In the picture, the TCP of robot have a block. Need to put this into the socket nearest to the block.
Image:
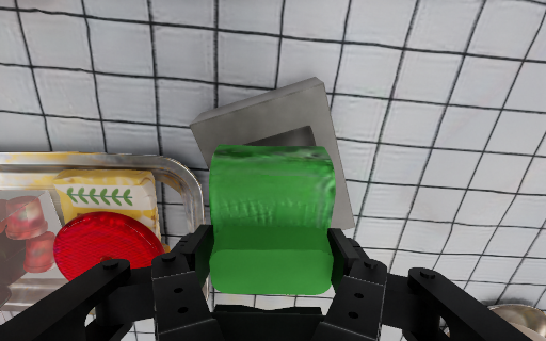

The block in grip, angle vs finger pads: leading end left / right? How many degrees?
left, 0.5°

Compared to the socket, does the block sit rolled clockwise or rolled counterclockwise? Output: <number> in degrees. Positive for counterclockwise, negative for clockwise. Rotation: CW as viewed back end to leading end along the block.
-18.3

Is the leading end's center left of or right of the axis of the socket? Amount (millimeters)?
left, 6.1 mm

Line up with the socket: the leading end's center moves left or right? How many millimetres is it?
right, 6.1 mm

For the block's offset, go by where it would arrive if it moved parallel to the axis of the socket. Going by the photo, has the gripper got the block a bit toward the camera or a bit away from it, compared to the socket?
A bit toward the camera, 7.2 mm.

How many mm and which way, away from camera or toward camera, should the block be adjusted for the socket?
7.2 mm away from the camera.

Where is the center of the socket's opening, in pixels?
(278, 177)

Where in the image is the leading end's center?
(270, 191)

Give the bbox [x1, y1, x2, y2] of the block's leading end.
[217, 143, 324, 233]

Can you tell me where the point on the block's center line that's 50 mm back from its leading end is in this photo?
(269, 240)

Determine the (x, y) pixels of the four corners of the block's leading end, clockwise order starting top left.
(217, 143), (324, 145), (315, 233), (222, 231)

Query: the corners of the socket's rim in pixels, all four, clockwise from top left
(221, 151), (310, 124), (330, 201), (250, 222)

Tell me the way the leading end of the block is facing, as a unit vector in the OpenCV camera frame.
[0.00, -0.40, 0.92]

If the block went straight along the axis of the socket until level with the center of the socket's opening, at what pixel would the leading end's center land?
(270, 169)

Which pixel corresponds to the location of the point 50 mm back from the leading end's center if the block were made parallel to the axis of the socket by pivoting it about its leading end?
(270, 242)
